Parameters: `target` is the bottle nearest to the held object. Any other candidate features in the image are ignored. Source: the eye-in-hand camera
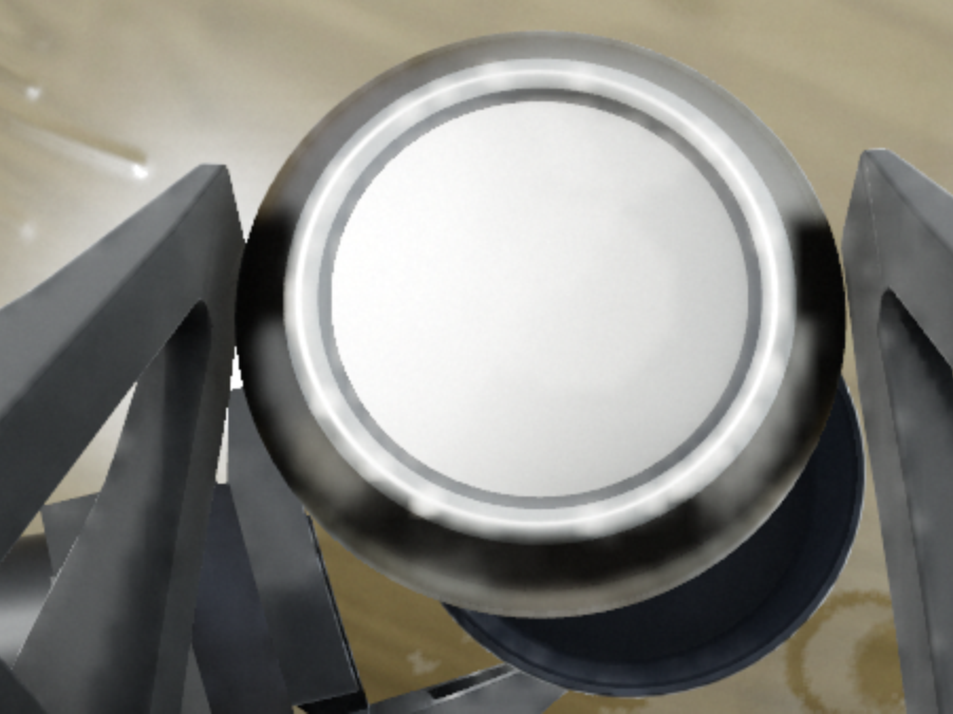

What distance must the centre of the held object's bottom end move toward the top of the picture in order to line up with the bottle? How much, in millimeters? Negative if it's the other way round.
-13.9
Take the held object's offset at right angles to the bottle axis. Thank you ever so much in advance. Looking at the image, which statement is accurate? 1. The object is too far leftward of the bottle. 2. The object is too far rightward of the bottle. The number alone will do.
1
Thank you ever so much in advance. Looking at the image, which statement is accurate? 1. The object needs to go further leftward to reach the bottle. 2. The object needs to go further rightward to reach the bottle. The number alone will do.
2
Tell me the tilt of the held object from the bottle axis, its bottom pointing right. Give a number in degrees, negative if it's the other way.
+1
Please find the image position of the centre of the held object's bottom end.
(540, 318)
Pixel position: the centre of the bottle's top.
(636, 469)
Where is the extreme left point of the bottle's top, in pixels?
(395, 467)
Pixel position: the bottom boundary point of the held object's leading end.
(540, 617)
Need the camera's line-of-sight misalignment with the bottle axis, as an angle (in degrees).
7°
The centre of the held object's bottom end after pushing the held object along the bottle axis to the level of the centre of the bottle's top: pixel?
(540, 364)
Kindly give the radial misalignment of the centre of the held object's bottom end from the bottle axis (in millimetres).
18.3 mm
